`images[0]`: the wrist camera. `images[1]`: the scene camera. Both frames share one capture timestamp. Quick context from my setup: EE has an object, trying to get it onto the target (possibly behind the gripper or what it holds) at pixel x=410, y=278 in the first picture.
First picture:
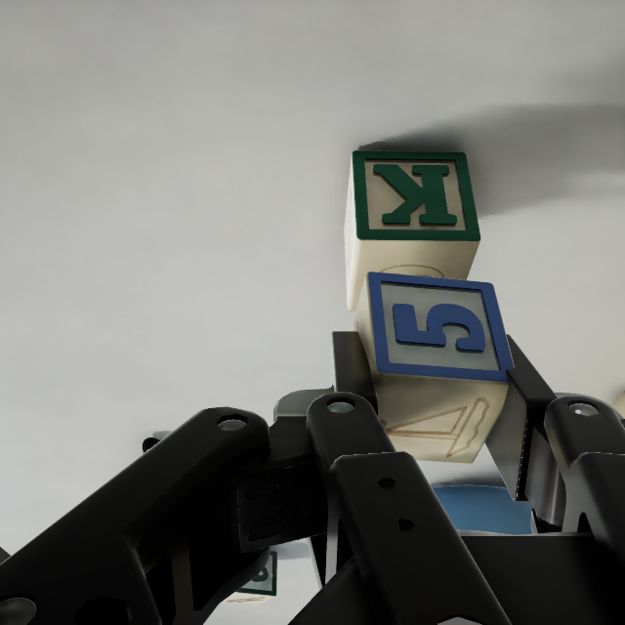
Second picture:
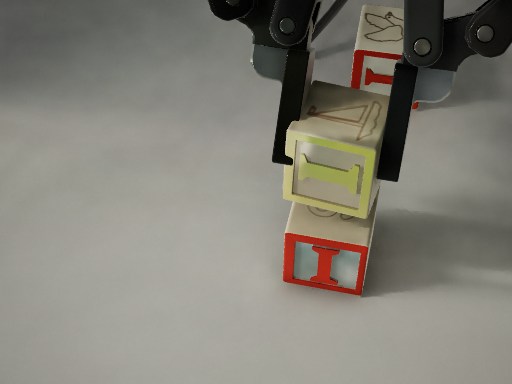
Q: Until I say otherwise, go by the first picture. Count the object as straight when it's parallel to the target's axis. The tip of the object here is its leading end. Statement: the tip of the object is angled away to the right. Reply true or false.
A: false
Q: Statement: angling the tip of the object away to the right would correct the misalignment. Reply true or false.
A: true
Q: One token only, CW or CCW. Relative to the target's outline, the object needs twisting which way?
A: CCW
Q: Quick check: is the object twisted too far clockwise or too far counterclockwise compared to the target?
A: clockwise
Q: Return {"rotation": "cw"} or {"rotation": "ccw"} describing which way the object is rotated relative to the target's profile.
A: {"rotation": "cw"}
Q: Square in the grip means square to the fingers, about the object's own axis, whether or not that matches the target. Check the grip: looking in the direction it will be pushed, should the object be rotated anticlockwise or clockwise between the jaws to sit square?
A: It should be rotated anticlockwise between the jaws.
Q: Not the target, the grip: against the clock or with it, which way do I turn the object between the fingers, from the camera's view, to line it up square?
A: against
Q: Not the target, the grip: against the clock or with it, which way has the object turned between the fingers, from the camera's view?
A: with
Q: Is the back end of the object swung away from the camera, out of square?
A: No
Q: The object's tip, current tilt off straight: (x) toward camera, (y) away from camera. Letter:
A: y
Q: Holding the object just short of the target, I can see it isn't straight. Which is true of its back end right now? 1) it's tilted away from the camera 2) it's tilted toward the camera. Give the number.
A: 2
